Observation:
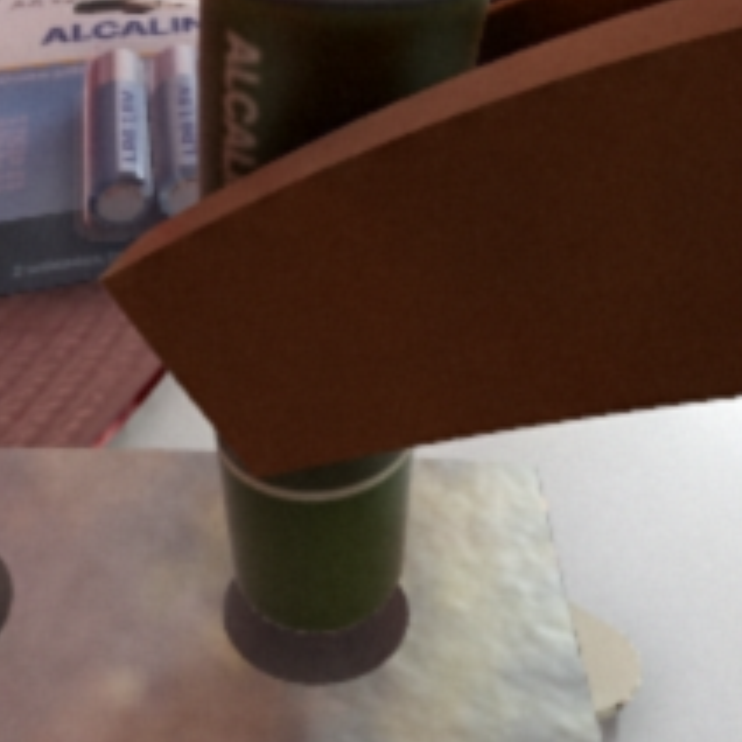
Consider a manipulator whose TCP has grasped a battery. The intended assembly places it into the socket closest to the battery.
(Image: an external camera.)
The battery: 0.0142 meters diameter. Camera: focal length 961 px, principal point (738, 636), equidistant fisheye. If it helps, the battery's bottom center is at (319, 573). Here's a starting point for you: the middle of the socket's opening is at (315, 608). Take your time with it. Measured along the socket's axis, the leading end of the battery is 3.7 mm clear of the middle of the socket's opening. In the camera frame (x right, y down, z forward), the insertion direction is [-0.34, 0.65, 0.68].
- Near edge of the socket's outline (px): (313, 685)
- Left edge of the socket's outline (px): (222, 605)
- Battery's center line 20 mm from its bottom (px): (316, 397)
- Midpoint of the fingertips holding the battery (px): (306, 229)
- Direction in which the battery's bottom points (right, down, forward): [-0.33, 0.53, 0.78]
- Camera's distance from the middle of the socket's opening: 8.4 cm
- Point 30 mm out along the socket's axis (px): (342, 294)
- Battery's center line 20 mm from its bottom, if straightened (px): (335, 369)
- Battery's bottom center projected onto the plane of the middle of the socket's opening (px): (317, 603)

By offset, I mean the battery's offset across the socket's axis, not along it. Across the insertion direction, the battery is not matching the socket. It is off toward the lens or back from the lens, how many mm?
Back from the lens, 0.6 mm.

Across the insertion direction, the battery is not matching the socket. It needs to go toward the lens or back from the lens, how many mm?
Toward the lens, 0.6 mm.

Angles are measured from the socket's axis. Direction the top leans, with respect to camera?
Toward the camera.

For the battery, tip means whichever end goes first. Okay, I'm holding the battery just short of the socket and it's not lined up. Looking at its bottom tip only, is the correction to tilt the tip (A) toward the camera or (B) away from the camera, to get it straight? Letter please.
A

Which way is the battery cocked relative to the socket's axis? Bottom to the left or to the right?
Right

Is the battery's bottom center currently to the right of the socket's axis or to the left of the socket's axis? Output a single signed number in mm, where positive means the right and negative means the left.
+0.2
